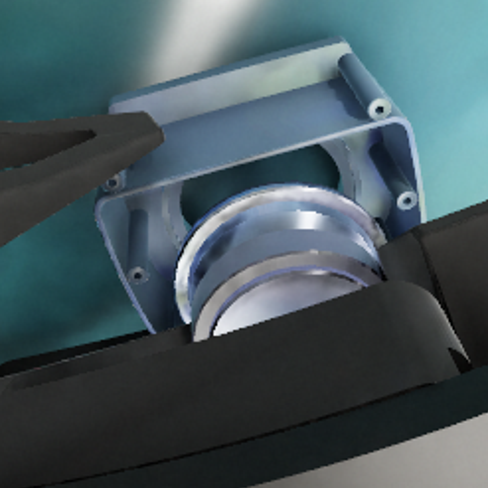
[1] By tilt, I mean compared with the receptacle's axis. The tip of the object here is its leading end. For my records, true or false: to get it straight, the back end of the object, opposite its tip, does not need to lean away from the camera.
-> False

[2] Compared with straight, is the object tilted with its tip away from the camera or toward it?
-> It's tilted with its tip away from the camera.

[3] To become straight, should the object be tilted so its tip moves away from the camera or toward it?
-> It should be tilted so its tip moves toward the camera.
